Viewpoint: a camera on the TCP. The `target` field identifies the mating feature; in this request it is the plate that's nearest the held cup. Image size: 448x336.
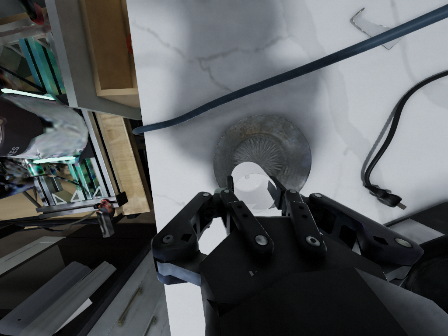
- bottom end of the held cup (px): (247, 176)
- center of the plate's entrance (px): (261, 165)
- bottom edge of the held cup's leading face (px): (246, 191)
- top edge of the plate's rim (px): (263, 115)
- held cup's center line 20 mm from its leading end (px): (249, 183)
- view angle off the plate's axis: 16°
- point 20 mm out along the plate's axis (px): (264, 168)
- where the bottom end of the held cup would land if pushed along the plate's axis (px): (246, 175)
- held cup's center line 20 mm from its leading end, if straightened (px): (248, 181)
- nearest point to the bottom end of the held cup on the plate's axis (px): (261, 166)

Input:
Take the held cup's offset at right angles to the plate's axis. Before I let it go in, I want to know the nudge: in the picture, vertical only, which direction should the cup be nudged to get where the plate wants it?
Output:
Up

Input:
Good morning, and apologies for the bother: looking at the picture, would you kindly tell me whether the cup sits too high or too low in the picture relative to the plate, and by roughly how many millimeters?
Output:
Too low, by 15 mm

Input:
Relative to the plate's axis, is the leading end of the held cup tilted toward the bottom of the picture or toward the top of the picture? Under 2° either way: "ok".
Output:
up

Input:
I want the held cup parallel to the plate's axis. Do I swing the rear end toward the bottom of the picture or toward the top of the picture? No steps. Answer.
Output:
up
